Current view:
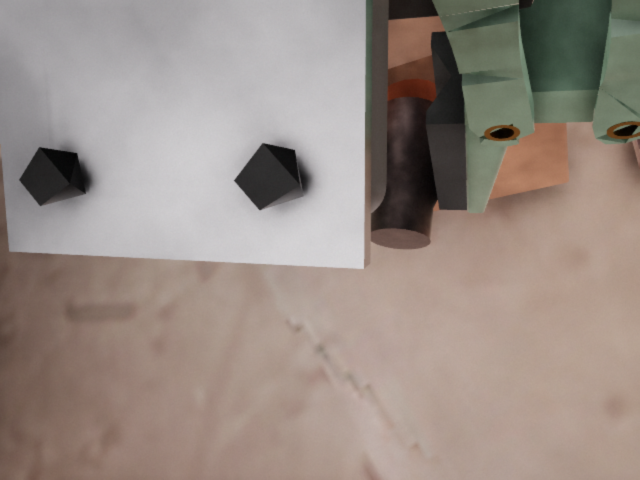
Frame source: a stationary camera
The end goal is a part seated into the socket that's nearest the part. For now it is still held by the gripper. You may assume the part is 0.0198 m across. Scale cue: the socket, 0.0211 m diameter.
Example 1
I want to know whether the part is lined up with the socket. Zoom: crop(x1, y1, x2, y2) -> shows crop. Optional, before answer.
crop(330, 60, 560, 290)
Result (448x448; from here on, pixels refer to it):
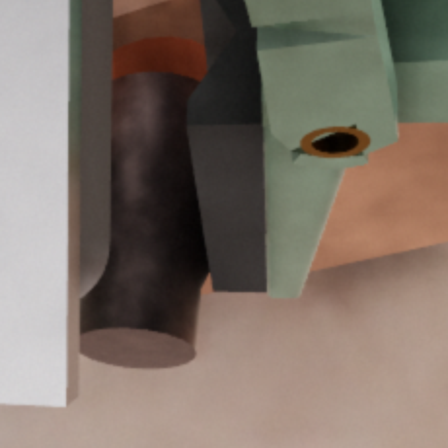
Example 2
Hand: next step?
Swing the part's tail end 10 degrees right and 8 degrees to the near side, pivoting on its leading end. Move the part 0.001 m to the near side. Then guide it straight in.
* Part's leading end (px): (156, 109)
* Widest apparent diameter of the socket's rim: 145 px
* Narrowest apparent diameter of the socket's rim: 95 px
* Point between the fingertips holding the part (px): (149, 218)
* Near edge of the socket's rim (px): (148, 37)
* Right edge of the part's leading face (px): (225, 109)
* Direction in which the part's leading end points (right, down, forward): [0.13, -0.94, 0.31]
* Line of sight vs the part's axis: 58 degrees
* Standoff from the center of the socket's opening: 0.004 m
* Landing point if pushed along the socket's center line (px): (154, 90)
